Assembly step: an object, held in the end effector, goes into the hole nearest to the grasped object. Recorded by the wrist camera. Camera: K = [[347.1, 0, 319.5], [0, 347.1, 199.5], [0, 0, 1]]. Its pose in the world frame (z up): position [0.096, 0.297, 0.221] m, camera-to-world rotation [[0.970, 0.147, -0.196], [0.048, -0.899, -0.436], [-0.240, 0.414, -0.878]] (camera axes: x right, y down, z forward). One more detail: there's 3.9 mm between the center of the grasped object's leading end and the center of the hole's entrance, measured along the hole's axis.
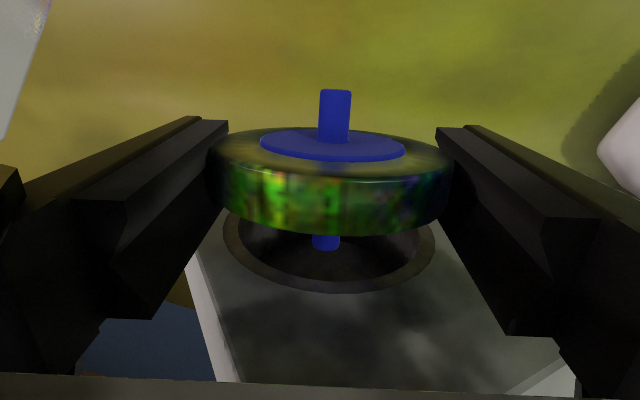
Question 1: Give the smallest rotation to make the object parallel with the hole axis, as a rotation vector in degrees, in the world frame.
[6, 0, -2]
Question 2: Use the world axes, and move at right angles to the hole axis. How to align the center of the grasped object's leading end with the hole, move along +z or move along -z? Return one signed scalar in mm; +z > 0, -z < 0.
-19.4
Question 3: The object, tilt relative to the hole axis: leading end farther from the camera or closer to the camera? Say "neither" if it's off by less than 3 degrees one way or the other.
closer
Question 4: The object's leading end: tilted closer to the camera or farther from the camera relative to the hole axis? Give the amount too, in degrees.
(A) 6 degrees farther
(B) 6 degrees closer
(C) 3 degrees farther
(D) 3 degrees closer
B
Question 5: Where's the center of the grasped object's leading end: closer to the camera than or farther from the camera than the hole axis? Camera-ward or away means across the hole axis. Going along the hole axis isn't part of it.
closer
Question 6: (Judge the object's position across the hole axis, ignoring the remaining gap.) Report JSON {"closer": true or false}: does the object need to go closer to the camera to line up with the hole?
{"closer": false}
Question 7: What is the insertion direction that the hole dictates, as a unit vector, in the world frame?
[-0.01, -1.00, 0.00]
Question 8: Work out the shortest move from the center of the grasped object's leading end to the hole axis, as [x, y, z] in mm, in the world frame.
[-3.0, 0.0, -19.4]
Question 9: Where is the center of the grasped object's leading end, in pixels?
(325, 245)
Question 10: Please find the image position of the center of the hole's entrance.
(329, 223)
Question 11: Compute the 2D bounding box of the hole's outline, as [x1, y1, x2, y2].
[238, 187, 420, 281]
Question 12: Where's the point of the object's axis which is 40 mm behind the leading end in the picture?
(335, 103)
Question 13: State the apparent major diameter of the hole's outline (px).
182 px
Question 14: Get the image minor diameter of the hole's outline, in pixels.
93 px
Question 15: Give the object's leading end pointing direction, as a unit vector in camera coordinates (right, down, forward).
[-0.05, 0.94, 0.34]
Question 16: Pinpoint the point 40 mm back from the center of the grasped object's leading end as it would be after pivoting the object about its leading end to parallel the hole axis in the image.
(336, 105)
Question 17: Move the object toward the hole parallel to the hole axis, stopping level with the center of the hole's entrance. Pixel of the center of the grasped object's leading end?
(324, 256)
